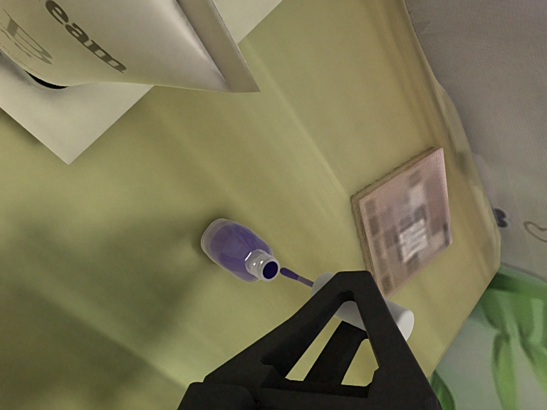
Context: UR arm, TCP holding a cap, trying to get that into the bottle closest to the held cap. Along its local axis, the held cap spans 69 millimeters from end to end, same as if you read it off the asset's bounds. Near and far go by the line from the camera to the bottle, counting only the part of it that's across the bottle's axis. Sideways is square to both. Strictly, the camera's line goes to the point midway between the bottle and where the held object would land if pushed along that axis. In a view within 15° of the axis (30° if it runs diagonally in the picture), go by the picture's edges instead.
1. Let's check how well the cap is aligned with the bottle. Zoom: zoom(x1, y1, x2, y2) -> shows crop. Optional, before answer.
zoom(260, 230, 360, 330)
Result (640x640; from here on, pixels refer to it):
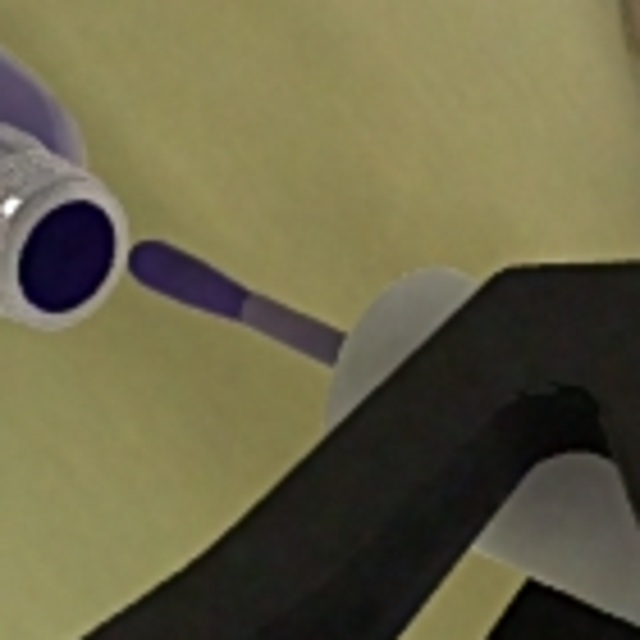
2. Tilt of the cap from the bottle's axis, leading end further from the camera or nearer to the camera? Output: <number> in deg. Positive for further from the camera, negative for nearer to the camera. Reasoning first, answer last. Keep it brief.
If it were straight, the cap would be seen about 42° from end-on
It's seen about 48° from end-on
Its back end leans 48 - 42 = 6° further from the camera, so its leading end points nearer to the camera
Answer: -6
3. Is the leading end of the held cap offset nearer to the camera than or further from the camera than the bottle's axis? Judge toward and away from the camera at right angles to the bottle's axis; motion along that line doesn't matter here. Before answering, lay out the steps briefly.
Leading end at (140, 257), bottle at (68, 257)
Gap along the axis ≈ 0.3 mm
Pushed straight in, it lands at (137, 256)
Its miss has a component of 59.3 px further from the camera
Scale that way ≈ 9.67 px/mm
Offset = 59.3 / 9.67 = 6.1 mm
Answer: further
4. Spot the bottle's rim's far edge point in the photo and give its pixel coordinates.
(106, 280)
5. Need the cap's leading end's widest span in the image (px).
51 px
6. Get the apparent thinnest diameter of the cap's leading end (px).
34 px
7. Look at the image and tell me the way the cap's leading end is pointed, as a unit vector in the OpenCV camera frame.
[-0.66, -0.20, 0.72]
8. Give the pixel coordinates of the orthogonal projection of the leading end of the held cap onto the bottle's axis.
(70, 258)
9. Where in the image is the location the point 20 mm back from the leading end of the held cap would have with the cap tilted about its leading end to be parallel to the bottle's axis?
(301, 352)
